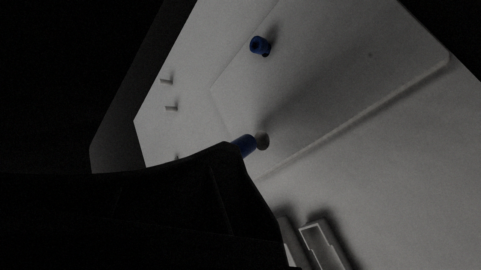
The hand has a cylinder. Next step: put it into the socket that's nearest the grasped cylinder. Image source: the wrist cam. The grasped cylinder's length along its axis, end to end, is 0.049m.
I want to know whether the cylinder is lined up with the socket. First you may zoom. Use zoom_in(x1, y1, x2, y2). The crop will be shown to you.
zoom_in(210, 90, 310, 190)
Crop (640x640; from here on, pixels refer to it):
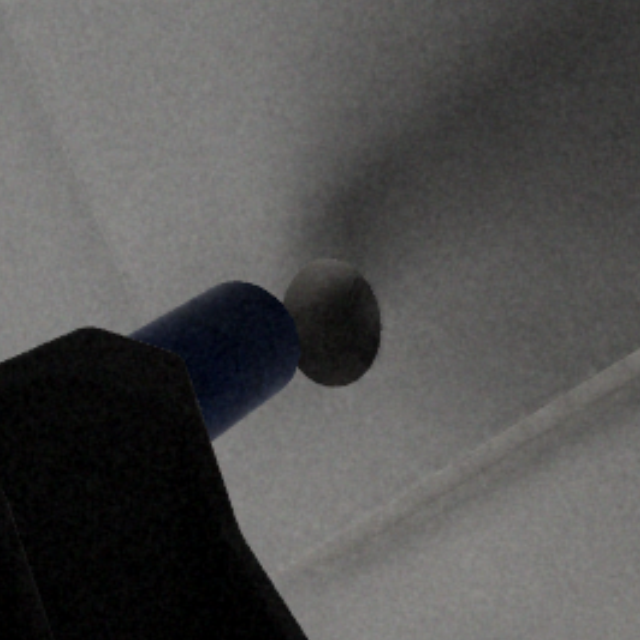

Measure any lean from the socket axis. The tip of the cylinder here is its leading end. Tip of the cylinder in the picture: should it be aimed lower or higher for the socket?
lower

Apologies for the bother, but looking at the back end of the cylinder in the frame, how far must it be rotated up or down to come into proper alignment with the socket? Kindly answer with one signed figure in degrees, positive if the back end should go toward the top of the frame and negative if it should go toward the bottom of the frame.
+15°

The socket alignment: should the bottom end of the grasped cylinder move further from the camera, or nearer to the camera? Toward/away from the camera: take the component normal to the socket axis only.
nearer

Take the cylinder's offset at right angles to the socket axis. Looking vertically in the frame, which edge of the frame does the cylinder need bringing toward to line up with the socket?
The top edge

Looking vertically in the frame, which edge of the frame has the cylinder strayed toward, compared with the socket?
The bottom edge

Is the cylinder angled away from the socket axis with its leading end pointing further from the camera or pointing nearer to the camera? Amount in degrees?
11° further

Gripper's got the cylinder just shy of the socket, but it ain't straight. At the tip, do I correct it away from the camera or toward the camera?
Toward

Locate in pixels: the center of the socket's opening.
[329, 323]

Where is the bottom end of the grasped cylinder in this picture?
[245, 339]

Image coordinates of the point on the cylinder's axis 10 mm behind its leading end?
[205, 365]

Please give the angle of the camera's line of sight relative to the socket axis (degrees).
39

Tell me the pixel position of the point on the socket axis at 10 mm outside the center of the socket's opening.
[279, 327]

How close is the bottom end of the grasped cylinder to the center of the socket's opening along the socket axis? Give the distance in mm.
14.0 mm

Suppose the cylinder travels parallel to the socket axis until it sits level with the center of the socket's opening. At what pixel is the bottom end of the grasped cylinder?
[316, 331]

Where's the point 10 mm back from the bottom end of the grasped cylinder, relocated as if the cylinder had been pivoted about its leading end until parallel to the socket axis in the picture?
[189, 344]
